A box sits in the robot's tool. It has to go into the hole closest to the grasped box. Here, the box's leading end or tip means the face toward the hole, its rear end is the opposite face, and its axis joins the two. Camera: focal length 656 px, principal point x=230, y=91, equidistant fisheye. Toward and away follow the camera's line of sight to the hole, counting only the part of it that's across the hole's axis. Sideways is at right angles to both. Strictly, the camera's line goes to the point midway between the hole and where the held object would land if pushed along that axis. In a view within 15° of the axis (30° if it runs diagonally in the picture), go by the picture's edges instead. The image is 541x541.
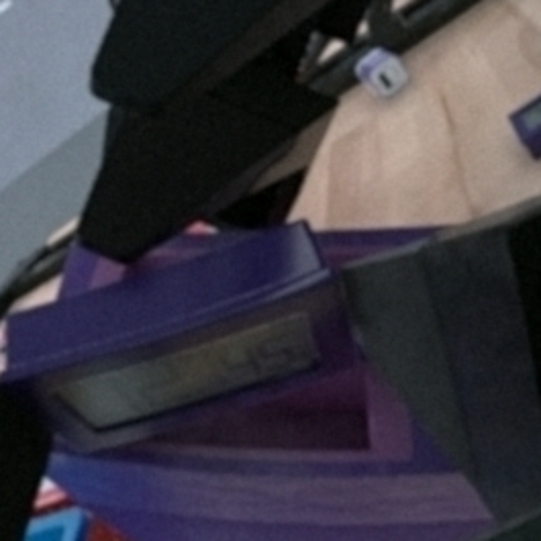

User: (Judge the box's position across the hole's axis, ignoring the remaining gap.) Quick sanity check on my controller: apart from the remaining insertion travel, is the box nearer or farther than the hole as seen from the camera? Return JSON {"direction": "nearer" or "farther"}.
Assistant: {"direction": "farther"}
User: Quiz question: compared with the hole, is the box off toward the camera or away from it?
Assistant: Away from it
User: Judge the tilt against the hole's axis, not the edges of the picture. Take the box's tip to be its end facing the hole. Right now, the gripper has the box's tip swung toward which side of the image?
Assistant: Right
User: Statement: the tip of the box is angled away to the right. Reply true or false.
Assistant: true
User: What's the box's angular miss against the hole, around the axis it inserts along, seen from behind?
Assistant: 20 degrees counterclockwise
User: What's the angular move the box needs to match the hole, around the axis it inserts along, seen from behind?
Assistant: 20 degrees clockwise
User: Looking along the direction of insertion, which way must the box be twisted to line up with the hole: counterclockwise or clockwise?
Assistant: clockwise
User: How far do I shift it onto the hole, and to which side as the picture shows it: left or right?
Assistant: 0.8 mm to the right
